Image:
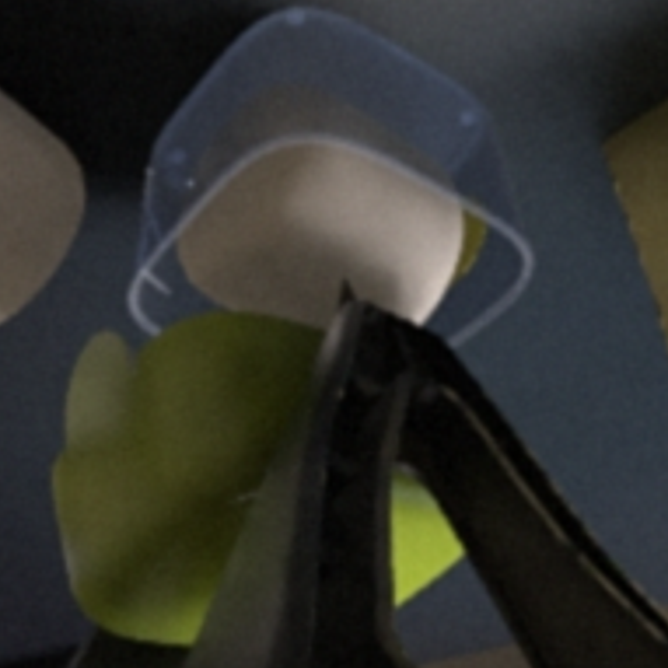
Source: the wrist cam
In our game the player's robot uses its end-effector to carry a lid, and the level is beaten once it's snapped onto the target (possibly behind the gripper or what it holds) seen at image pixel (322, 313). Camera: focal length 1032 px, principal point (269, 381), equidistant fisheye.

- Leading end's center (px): (240, 383)
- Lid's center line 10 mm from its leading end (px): (255, 444)
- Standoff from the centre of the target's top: 7 mm
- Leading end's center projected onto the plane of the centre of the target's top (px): (241, 339)
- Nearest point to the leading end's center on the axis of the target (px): (324, 358)

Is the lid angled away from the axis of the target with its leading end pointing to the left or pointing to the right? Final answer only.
Left

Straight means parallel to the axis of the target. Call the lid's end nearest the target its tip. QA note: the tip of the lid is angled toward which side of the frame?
Left

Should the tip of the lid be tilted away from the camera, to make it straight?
No

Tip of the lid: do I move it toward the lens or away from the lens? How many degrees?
Toward the lens, 3°

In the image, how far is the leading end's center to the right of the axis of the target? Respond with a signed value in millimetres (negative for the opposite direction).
-11

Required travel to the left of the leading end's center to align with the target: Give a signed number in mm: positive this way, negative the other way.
-11

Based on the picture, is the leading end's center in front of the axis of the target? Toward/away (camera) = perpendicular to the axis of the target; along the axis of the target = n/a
No
